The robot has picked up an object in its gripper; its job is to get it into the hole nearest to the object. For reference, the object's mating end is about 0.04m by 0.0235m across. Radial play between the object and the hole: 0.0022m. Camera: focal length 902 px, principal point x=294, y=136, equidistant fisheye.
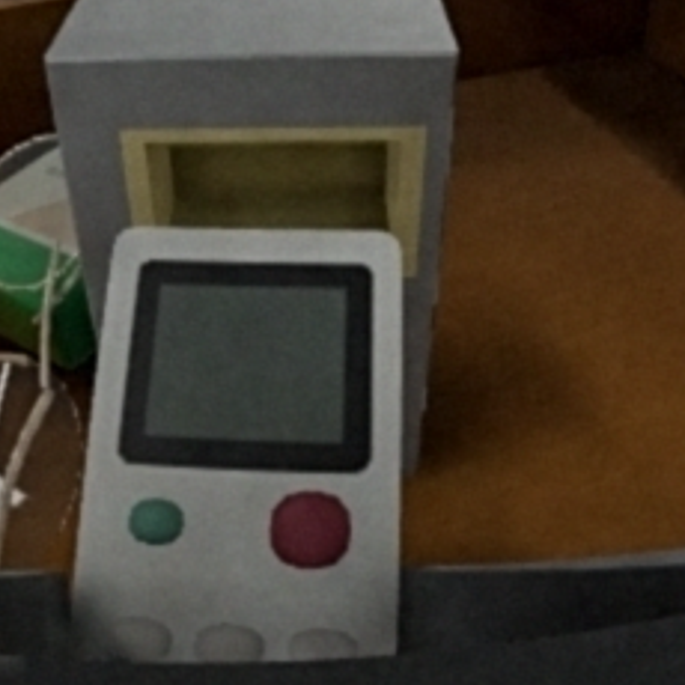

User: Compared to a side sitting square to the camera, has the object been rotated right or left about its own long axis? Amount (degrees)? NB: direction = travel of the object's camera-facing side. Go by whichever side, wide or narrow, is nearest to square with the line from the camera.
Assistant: 6° left

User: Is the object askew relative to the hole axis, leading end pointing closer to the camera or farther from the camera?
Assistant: closer

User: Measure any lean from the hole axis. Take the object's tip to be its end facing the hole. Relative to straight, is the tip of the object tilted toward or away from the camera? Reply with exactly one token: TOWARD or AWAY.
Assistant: TOWARD

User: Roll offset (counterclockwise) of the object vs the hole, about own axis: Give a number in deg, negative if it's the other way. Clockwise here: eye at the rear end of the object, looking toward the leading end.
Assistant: 1

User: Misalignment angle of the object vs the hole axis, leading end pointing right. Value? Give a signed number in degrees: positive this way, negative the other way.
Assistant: 0

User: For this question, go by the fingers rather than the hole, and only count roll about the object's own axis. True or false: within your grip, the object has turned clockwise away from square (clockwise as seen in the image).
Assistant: False

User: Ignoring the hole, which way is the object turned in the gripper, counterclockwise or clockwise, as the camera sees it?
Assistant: It's turned counterclockwise in the gripper.

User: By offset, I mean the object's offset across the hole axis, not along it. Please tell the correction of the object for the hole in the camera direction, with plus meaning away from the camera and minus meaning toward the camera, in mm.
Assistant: +7.9 mm

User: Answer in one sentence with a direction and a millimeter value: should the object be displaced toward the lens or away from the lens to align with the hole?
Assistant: It should be displaced 7.9 mm away from the lens.

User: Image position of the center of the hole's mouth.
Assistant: x=274, y=207

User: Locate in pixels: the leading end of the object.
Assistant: x=263, y=264

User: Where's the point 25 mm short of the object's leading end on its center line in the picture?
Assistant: x=253, y=426

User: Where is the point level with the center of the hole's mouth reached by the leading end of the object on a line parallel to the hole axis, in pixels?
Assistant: x=269, y=170
